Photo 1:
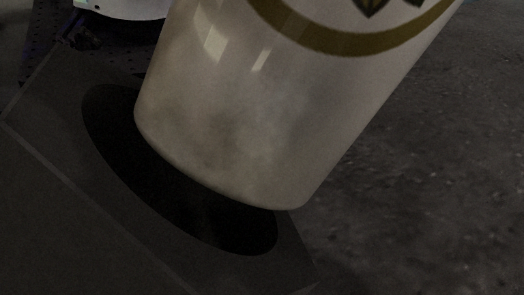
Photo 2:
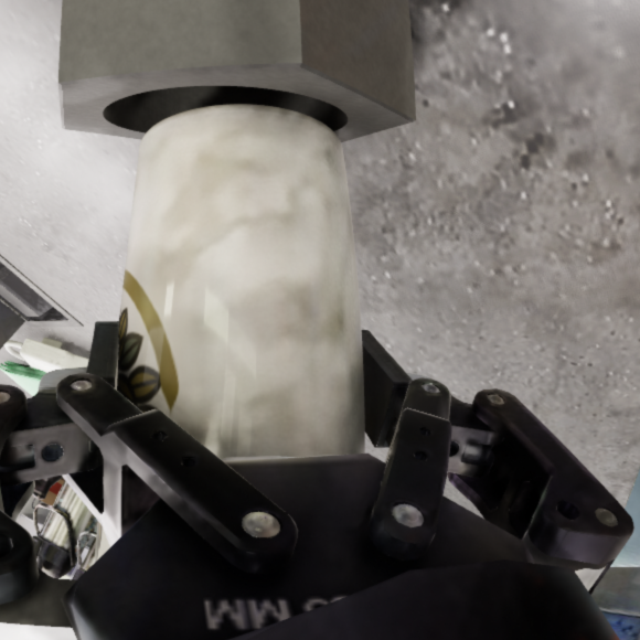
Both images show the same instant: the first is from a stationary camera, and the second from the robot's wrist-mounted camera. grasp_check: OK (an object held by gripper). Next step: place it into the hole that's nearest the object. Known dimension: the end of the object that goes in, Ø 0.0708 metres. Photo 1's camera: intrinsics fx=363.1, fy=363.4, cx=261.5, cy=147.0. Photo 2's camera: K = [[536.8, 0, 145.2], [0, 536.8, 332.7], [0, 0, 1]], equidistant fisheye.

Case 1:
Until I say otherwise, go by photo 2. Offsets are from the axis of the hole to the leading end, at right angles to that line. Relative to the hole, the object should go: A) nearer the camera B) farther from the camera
A
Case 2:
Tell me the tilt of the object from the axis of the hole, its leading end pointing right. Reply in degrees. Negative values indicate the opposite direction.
-1
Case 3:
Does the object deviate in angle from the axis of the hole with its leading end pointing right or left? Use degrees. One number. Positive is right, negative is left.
-1
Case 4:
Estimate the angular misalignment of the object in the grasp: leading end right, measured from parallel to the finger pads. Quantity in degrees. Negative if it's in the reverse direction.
0
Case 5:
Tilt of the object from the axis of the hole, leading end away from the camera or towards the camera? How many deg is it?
Away, 12 degrees
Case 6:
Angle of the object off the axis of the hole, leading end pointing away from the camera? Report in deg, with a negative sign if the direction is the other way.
12
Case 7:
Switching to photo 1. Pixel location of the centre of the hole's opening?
(192, 161)
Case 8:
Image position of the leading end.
(223, 154)
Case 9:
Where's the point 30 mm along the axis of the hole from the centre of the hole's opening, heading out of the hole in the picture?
(252, 94)
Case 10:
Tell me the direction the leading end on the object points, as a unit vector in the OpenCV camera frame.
[-0.49, 0.83, 0.26]
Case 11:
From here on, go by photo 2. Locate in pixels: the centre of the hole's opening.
(225, 118)
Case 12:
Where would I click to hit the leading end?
(240, 144)
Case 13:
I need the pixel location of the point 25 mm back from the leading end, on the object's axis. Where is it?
(241, 217)
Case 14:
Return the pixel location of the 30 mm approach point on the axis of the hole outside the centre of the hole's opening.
(223, 212)
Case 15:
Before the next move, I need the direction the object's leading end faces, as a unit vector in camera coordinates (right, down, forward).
[0.03, -1.00, 0.03]
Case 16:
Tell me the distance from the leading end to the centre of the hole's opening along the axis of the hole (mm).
6.9 mm
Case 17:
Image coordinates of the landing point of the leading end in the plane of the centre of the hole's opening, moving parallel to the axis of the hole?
(241, 124)
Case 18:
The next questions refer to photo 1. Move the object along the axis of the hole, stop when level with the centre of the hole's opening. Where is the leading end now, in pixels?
(210, 168)
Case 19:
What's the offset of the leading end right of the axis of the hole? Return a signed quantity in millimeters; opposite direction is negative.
6.0
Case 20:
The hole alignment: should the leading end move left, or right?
Left
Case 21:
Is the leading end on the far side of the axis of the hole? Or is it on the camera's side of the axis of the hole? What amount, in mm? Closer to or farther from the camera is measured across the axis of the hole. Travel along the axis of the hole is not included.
Far side, 6.6 mm
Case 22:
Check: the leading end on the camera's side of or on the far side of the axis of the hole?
Far side
